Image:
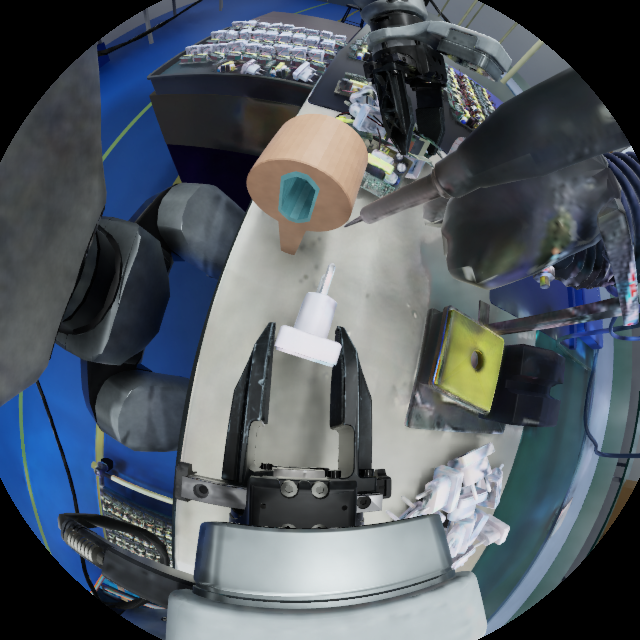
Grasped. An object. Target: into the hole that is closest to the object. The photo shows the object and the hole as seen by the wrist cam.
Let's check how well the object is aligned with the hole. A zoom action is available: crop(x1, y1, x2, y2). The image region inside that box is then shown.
crop(170, 120, 460, 410)
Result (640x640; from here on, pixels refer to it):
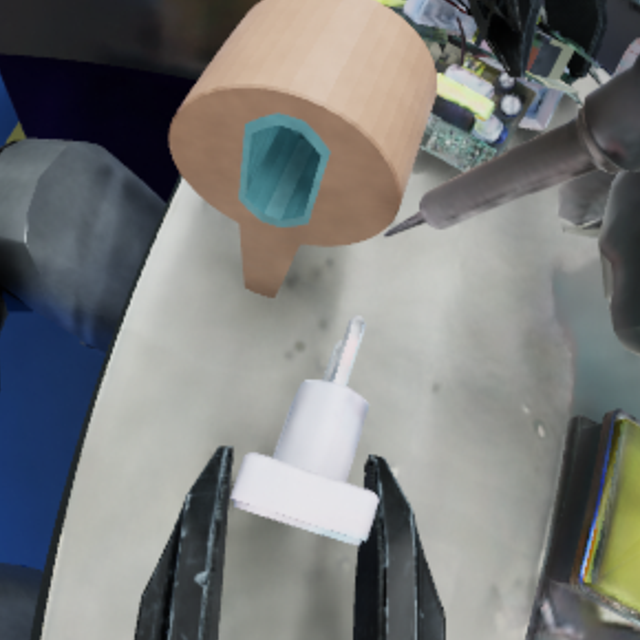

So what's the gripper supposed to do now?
Shift the object 28.9 mm left and 15.6 mm toward the camera. Then guide it straight in.

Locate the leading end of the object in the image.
[350, 330]

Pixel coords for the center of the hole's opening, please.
[279, 177]

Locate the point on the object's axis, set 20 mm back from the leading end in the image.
[325, 406]

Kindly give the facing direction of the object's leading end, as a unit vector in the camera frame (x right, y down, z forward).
[0.30, -0.94, 0.17]

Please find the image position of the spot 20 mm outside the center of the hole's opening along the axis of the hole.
[248, 245]

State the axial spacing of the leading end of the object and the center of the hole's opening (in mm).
24.2

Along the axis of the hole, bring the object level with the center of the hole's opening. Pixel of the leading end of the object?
[377, 250]

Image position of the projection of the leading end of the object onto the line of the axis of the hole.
[241, 260]

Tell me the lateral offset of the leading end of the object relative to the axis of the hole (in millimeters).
32.9
